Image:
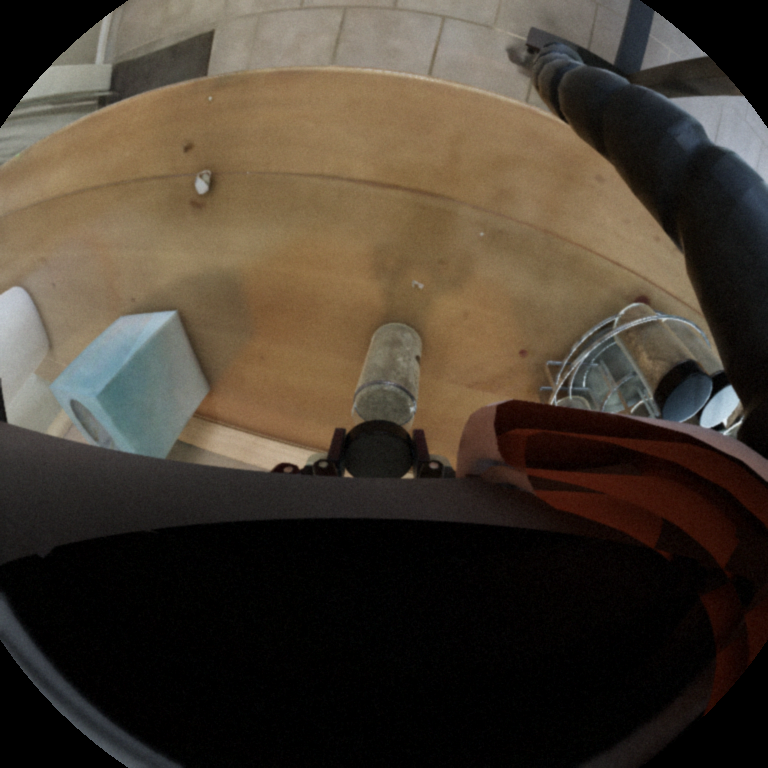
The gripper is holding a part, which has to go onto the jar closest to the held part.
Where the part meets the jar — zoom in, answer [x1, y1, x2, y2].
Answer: [340, 380, 460, 500]
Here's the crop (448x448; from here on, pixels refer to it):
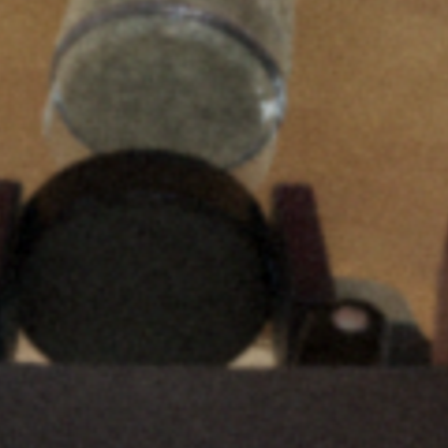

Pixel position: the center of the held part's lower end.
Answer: (142, 251)

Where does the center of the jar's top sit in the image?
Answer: (157, 143)

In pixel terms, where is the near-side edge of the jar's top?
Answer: (173, 59)

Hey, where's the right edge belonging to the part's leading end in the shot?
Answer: (268, 264)

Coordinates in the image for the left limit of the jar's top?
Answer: (42, 120)

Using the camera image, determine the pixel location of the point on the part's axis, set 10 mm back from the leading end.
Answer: (142, 290)

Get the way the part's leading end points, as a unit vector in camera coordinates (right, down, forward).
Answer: [-0.02, -0.49, 0.87]

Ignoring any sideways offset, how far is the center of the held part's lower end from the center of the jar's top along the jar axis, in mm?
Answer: 13.9 mm

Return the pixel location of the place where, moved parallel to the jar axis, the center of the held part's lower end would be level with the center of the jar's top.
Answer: (153, 191)

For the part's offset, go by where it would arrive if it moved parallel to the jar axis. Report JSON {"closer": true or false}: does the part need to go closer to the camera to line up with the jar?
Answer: {"closer": true}

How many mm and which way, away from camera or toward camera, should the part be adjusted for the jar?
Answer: 12.8 mm toward the camera.

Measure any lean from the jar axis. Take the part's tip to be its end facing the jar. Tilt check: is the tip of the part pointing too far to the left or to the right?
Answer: left

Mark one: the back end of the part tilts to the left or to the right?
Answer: right

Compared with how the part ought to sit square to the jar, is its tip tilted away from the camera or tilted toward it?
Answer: Away from the camera

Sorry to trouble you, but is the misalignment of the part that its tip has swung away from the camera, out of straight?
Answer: Yes
